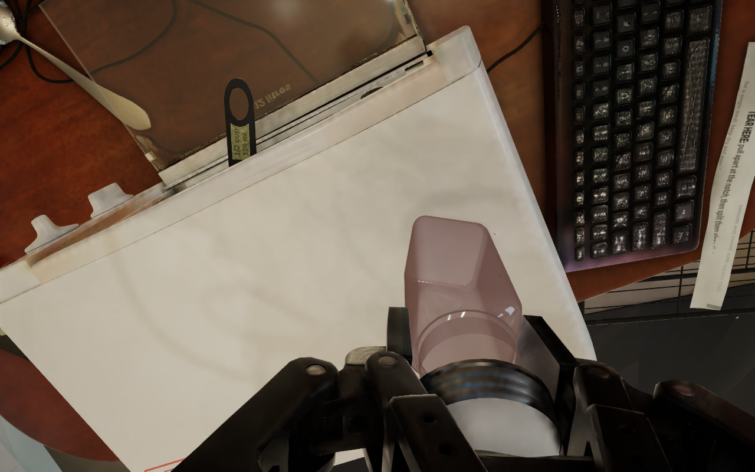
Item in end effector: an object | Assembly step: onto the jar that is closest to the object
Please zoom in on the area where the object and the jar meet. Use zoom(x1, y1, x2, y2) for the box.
zoom(280, 132, 620, 472)
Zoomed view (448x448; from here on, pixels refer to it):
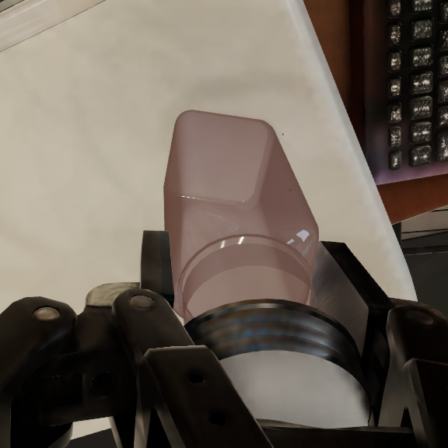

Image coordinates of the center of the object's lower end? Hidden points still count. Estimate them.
(258, 369)

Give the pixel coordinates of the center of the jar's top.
(252, 323)

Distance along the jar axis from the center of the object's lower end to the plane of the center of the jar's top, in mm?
28 mm

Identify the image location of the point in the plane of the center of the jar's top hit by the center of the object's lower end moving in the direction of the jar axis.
(246, 292)

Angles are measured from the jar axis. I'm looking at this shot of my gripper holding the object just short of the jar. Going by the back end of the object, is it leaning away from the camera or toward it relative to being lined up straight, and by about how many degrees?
Away from the camera, 8°

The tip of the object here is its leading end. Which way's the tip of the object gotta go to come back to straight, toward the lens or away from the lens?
Away

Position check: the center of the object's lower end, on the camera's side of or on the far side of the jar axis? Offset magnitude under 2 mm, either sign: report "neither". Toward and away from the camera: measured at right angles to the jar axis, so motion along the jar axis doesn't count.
Camera's side
